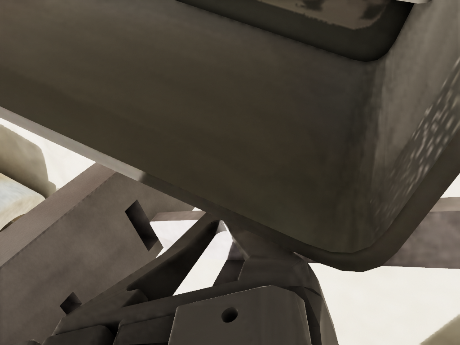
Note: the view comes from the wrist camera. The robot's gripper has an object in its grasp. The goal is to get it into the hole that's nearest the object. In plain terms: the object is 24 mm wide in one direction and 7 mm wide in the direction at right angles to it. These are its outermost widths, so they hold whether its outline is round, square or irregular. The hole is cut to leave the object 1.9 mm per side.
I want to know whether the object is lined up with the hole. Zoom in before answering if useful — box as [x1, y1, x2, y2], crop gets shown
[70, 120, 270, 320]
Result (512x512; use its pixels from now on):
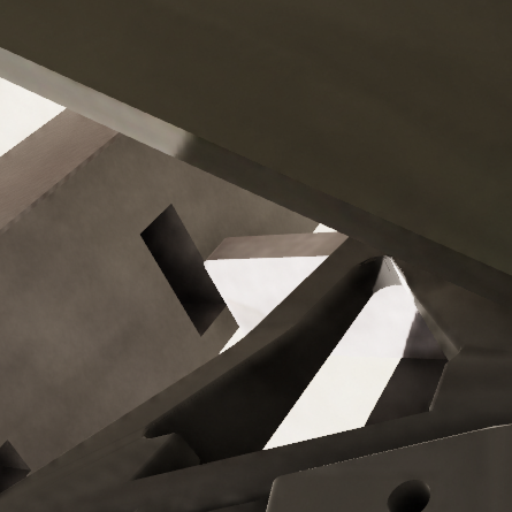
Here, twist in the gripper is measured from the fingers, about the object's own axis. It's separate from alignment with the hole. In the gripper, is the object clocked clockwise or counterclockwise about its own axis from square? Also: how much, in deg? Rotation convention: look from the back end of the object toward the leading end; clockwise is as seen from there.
0°
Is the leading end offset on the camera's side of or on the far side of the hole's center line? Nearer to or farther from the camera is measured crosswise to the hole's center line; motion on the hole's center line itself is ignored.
Camera's side
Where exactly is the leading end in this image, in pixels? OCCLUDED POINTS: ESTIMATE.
(238, 295)
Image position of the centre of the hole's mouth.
(186, 270)
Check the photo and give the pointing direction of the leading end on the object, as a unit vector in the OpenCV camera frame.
[-0.85, 0.10, 0.52]
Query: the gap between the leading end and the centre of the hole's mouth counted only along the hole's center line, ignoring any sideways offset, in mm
17.2 mm
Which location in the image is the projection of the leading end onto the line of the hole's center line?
(247, 268)
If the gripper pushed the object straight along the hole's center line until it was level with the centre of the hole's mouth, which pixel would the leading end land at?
(176, 296)
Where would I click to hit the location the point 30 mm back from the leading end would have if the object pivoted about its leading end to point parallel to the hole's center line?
(361, 294)
